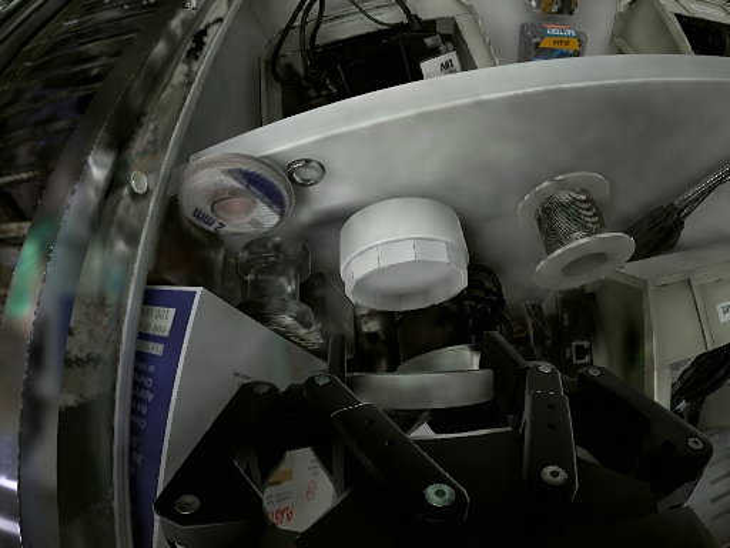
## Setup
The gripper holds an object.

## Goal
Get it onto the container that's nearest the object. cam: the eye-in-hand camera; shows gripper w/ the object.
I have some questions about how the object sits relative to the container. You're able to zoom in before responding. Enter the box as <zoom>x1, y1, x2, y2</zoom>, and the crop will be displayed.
<zoom>280, 220, 500, 440</zoom>
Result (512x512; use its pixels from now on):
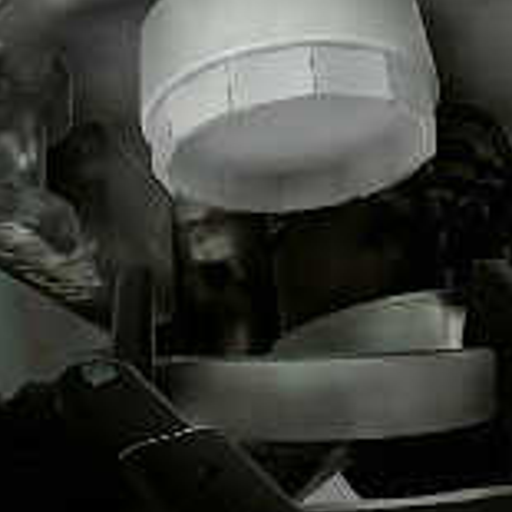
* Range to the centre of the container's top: 17.0 cm
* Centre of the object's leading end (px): (320, 354)

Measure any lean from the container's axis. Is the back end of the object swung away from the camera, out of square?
Yes

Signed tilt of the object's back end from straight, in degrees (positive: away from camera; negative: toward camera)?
+12°
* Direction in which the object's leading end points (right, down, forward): [-0.01, -0.97, 0.24]
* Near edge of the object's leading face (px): (316, 361)
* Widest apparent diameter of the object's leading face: 349 px
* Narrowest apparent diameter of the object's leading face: 12 px
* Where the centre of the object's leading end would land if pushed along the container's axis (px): (296, 162)
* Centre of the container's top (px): (298, 162)

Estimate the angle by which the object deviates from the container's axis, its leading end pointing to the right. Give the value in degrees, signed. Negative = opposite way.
5
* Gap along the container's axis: 39 mm
